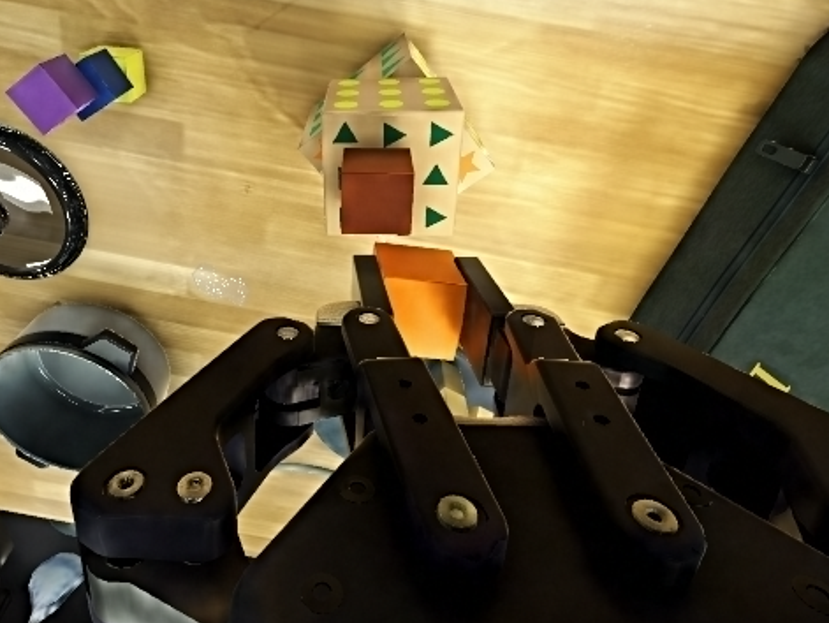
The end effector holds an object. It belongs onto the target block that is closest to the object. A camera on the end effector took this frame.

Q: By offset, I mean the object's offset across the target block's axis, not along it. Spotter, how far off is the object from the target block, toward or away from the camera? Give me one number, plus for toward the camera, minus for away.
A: -16 mm
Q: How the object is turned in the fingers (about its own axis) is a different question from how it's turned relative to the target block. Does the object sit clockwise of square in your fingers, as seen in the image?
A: Yes
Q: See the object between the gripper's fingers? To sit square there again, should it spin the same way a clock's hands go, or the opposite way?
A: It should spin the opposite way to a clock's hands, by 6.0°.
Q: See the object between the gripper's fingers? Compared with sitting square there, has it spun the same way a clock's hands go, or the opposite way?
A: It has spun the same way as a clock's hands, by 6.0°.
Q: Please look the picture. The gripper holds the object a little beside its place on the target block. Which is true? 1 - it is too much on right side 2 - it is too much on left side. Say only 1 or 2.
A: 1
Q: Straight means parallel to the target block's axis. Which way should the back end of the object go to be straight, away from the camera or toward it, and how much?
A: Away from the camera, 6.5 degrees.
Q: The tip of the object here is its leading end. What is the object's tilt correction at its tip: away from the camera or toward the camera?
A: The tip needs 6.5° toward the camera.
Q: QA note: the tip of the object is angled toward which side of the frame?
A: Left
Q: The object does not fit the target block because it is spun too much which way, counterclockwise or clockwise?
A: clockwise
